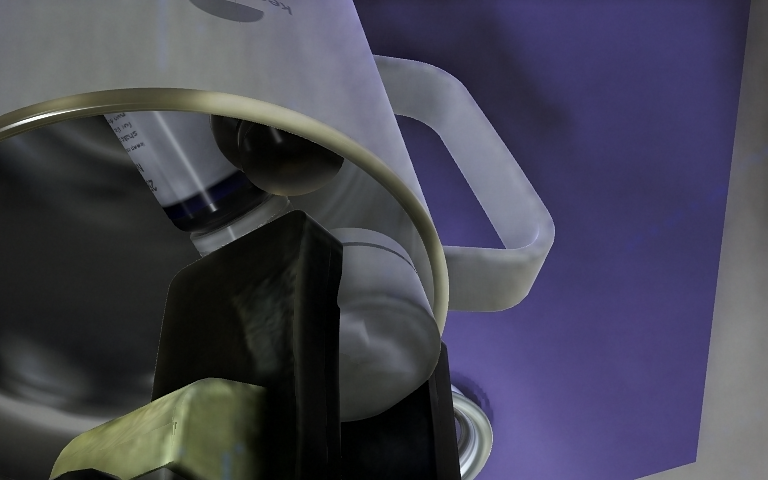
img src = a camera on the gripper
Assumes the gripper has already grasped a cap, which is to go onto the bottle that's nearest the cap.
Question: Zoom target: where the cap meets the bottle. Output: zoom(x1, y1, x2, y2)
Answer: zoom(150, 10, 570, 430)
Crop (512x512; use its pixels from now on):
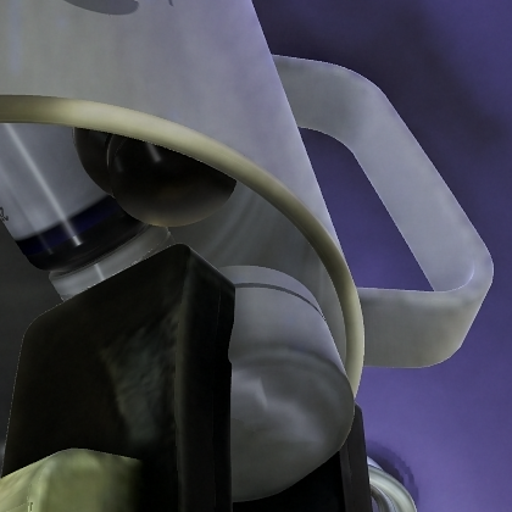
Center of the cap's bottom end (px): (226, 343)
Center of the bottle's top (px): (175, 176)
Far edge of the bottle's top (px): (185, 225)
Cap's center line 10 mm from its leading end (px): (246, 408)
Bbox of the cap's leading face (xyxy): [126, 263, 322, 415]
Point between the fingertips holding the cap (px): (202, 363)
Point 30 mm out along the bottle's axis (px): (209, 346)
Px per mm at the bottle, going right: 8.0
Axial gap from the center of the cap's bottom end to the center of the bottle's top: 28 mm
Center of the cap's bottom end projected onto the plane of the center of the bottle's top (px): (191, 184)
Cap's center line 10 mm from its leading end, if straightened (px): (241, 413)
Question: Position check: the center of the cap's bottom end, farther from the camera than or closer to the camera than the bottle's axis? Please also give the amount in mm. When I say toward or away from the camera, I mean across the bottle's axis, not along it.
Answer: Farther, 2 mm
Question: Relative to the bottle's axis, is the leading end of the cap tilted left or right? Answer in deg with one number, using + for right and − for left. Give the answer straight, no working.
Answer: -3.4
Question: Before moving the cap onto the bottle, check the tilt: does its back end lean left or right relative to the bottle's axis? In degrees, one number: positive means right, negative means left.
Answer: +3.4
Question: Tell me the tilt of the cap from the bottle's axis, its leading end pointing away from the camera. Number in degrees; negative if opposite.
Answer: +3.1
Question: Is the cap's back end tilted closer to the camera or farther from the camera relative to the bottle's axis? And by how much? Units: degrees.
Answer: Closer, 3.1 deg
